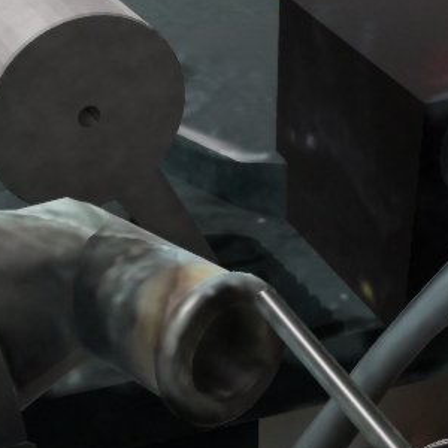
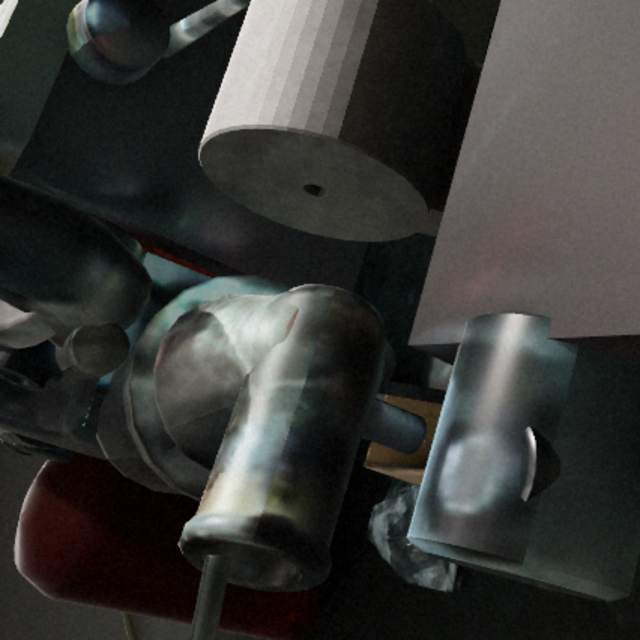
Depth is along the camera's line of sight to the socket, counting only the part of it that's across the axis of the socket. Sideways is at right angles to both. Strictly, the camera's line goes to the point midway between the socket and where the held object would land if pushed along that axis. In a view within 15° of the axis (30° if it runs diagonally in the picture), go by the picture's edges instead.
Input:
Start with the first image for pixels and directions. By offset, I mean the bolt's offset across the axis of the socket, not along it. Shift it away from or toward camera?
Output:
Toward
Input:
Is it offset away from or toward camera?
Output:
Away
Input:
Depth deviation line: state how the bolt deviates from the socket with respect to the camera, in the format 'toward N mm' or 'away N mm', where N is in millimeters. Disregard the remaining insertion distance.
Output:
away 1.8 mm
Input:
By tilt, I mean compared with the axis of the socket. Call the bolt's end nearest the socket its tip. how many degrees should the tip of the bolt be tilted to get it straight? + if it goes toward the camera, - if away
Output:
-5°
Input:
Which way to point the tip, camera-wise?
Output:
Away from the camera.
